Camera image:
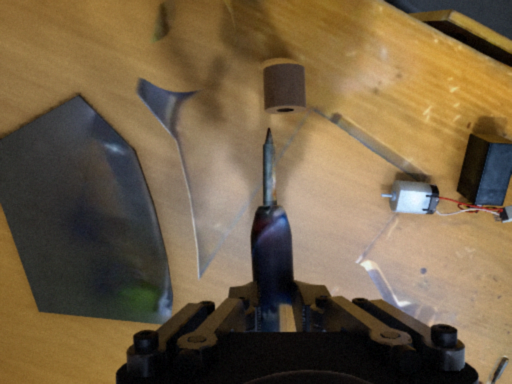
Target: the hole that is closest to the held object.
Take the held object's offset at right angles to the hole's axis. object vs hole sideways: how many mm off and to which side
9 mm, left
